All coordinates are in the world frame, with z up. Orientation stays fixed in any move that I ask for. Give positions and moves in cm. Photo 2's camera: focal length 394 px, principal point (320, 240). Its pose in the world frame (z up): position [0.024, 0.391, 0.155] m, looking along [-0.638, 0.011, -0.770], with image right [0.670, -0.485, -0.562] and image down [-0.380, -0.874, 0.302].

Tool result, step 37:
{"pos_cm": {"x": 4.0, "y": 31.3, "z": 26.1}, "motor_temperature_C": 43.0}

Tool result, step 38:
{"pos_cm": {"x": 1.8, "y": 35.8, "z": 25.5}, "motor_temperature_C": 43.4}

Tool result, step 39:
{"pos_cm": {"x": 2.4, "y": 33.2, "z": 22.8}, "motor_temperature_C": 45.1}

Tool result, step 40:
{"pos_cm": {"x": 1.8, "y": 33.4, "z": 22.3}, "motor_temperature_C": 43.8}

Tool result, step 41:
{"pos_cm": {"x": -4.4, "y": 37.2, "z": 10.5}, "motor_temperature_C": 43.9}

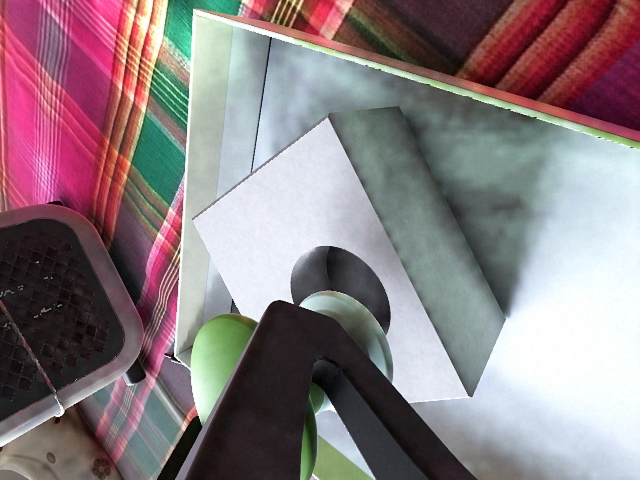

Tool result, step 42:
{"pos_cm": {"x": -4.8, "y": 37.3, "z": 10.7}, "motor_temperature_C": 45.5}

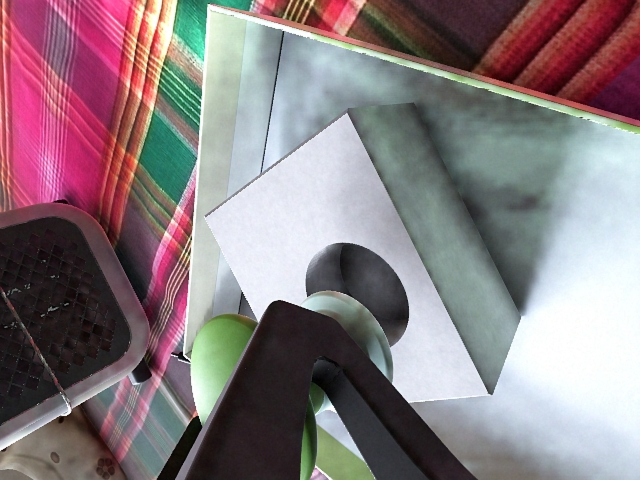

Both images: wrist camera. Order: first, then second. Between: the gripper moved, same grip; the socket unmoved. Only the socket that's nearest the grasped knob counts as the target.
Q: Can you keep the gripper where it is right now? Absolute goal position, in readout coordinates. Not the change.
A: {"x": -4.8, "y": 37.3, "z": 10.7}
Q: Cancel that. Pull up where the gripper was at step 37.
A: {"x": 4.0, "y": 31.3, "z": 26.1}
